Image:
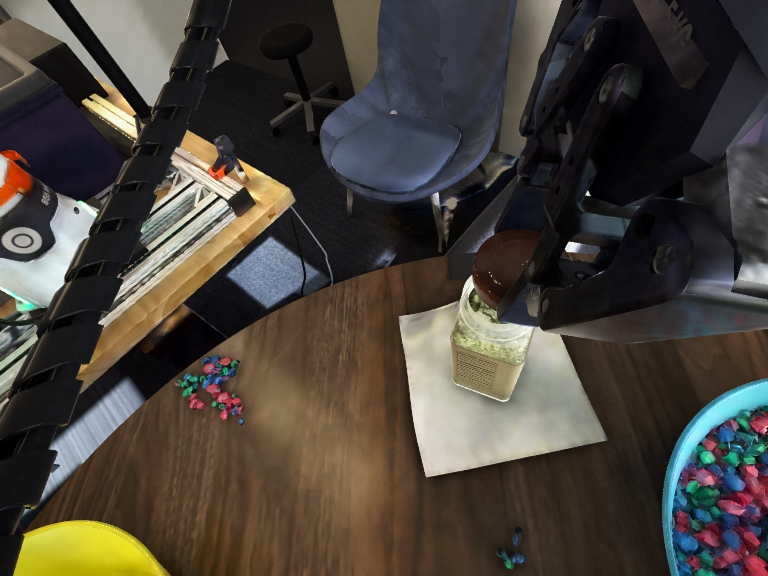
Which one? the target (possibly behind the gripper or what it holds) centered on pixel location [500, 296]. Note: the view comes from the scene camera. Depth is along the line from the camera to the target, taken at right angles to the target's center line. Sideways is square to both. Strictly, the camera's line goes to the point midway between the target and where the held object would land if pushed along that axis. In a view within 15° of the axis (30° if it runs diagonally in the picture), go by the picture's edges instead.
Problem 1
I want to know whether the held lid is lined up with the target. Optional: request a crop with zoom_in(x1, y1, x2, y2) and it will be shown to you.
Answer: zoom_in(420, 200, 600, 380)
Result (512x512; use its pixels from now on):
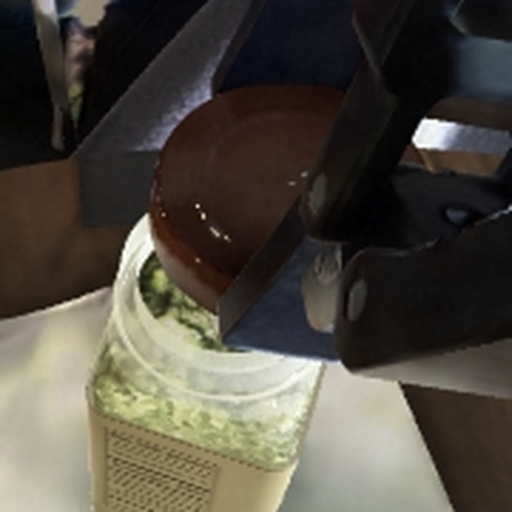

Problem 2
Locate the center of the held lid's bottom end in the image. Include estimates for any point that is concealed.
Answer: (279, 222)

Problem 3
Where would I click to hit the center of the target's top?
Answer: (227, 273)

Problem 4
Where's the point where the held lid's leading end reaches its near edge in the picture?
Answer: (255, 333)

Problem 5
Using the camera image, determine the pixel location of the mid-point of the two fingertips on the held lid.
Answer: (270, 220)

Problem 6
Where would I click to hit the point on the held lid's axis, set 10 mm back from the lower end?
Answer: (289, 191)

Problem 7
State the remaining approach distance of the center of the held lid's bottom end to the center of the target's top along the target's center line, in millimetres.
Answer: 5.4 mm

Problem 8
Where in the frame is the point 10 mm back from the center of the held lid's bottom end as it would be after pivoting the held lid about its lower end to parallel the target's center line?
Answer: (287, 189)

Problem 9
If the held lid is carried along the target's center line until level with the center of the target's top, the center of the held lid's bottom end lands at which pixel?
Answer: (275, 238)

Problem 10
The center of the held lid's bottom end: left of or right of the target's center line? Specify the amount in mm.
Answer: 6.6 mm right

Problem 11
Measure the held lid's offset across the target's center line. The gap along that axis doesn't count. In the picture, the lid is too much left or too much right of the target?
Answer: Too much right

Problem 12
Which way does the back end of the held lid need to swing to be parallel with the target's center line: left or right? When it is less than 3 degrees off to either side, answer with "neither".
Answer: neither

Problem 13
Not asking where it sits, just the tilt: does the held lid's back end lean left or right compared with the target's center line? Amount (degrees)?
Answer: 2 degrees right

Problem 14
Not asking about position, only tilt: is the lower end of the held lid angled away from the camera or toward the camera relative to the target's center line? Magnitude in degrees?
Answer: 1 degree away

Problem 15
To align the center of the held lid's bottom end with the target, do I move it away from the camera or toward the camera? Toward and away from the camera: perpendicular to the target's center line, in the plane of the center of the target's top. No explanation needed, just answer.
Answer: toward

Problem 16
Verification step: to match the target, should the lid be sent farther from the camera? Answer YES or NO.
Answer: NO
